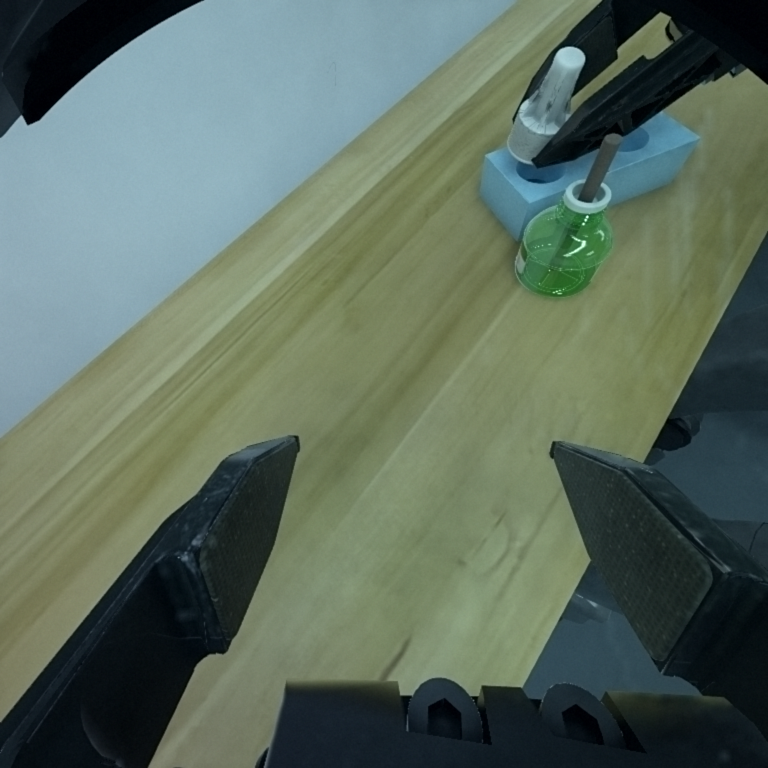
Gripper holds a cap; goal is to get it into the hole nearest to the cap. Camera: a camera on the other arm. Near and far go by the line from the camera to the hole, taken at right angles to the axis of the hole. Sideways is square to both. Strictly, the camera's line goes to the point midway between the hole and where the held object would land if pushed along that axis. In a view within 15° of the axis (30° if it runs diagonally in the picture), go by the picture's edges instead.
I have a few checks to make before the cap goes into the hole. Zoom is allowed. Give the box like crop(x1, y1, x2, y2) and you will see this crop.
crop(420, 10, 620, 210)
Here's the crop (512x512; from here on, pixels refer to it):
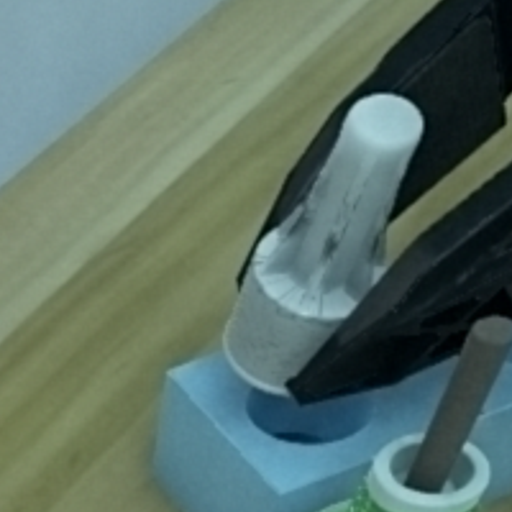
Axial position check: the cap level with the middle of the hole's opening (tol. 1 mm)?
no
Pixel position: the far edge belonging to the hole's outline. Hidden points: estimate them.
[320, 365]
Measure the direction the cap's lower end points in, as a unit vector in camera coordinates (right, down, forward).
[0.00, 0.27, 0.96]
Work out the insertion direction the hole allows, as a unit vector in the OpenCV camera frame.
[0.12, 0.42, 0.90]
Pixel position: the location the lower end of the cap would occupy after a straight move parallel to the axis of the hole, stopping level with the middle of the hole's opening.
[270, 408]
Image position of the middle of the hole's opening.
[309, 403]
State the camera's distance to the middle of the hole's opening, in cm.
26.1 cm
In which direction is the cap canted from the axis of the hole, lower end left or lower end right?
left
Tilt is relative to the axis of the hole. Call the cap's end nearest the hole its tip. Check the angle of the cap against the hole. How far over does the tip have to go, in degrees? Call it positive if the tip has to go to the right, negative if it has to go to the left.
+9°
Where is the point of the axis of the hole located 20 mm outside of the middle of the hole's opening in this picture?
[337, 312]
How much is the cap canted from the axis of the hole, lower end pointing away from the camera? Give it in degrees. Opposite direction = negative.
6
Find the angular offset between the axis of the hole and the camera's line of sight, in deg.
58 deg
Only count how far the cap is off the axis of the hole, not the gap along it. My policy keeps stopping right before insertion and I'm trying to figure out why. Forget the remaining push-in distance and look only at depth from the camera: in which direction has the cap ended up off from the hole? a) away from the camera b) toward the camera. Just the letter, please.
b
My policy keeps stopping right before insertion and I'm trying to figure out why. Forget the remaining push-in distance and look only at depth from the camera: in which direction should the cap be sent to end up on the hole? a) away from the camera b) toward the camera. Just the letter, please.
a
